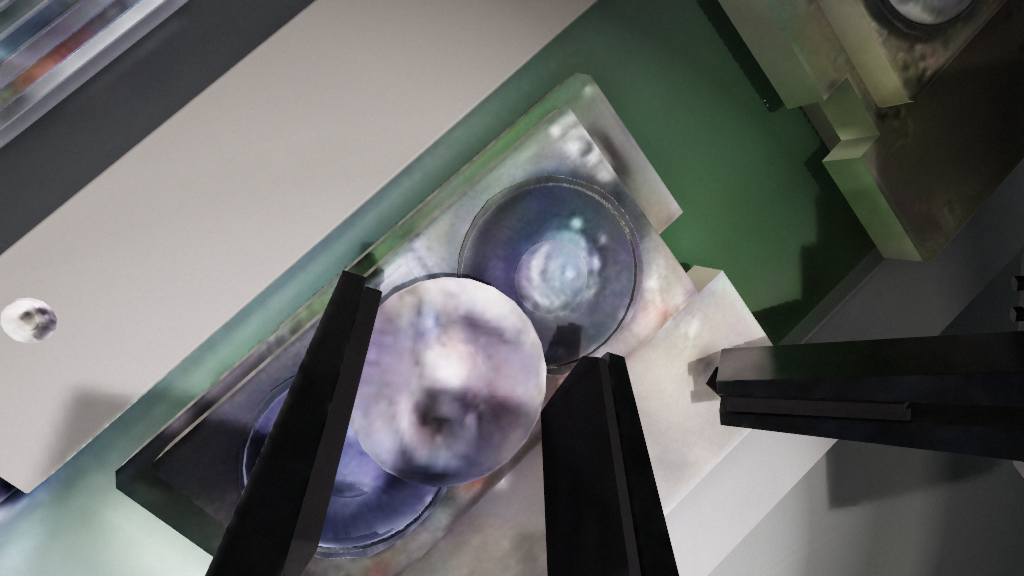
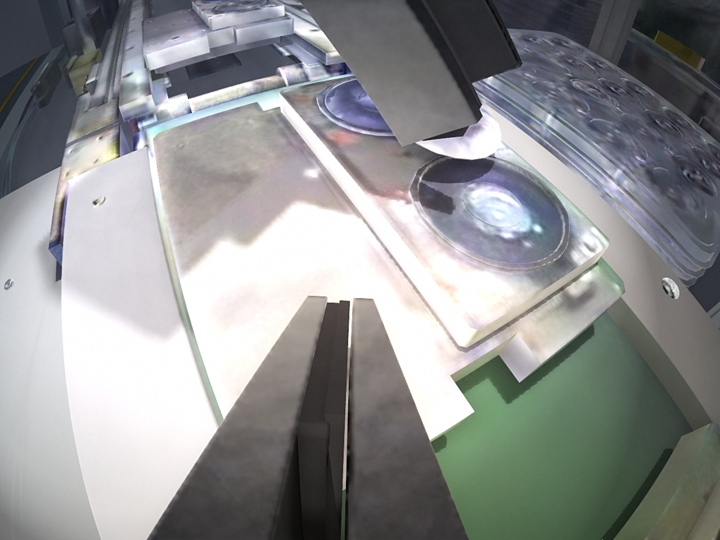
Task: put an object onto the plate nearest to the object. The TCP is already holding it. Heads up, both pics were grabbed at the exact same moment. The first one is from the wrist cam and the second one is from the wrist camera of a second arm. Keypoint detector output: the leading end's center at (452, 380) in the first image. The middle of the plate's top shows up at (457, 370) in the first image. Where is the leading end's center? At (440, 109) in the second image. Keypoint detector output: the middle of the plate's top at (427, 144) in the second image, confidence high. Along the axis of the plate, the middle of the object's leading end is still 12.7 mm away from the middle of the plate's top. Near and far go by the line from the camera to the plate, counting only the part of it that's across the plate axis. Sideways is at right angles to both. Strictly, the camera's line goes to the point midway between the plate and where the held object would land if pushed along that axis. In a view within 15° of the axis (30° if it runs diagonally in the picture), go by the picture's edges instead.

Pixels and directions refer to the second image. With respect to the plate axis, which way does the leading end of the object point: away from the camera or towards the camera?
Away
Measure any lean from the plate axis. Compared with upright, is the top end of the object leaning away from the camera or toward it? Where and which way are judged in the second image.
toward
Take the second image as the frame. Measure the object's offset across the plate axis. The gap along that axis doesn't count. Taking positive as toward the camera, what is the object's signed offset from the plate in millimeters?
-3 mm
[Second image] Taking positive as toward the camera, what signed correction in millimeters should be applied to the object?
+3 mm
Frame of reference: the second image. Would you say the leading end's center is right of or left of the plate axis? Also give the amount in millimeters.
2 mm right
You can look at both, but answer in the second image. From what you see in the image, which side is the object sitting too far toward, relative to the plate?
The right
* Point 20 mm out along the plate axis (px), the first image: (472, 401)
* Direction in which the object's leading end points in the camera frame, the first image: [-0.37, 0.07, 0.93]
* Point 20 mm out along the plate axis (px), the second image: (437, 92)
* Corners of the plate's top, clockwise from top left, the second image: (277, 89), (401, 66), (614, 241), (475, 332)
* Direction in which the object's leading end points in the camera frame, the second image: [-0.23, 0.44, 0.87]
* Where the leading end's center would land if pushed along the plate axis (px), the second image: (433, 140)
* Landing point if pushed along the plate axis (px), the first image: (445, 362)
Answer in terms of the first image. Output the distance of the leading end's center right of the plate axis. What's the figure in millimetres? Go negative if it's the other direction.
-2
